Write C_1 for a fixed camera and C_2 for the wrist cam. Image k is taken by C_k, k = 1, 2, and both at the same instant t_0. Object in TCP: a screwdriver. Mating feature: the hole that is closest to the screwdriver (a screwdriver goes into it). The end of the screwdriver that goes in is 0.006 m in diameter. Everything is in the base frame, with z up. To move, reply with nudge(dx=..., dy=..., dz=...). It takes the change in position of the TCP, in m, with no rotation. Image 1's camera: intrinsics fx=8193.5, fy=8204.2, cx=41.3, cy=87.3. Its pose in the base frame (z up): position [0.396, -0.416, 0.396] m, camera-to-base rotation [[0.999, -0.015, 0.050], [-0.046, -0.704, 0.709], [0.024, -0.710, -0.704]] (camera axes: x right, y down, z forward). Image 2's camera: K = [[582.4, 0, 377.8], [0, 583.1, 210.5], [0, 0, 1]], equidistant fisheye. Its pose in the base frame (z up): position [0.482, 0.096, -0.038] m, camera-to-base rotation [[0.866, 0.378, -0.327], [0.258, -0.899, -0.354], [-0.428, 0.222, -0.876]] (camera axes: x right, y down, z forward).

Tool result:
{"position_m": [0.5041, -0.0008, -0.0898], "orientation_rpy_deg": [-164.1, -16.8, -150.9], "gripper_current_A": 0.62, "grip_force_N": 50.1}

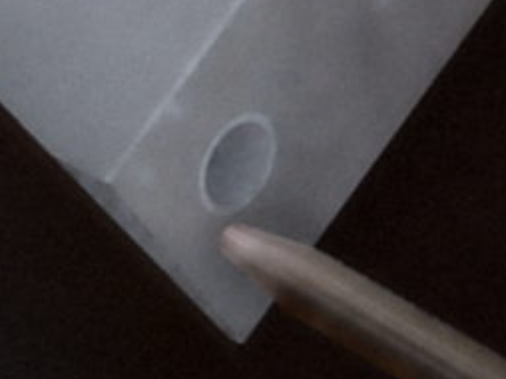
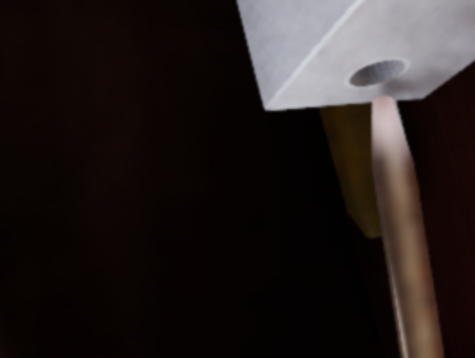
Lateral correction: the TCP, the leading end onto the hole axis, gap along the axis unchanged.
nudge(dx=0.0015, dy=0.0029, dz=0.0054)
